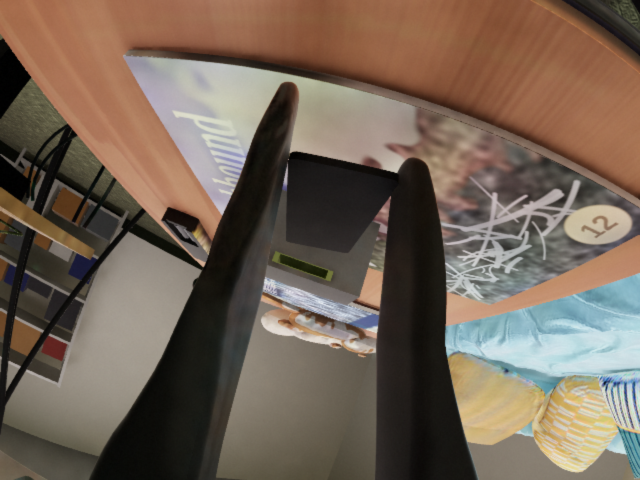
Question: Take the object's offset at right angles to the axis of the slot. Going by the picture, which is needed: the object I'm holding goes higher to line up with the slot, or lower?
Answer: higher

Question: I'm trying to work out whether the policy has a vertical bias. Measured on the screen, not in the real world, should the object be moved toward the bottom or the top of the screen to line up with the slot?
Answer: Top

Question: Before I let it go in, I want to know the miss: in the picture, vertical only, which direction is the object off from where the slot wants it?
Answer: Down

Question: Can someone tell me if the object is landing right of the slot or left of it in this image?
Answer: It's landing right of it.

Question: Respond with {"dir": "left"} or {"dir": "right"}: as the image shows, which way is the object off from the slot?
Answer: {"dir": "right"}

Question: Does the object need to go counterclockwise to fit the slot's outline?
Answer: No
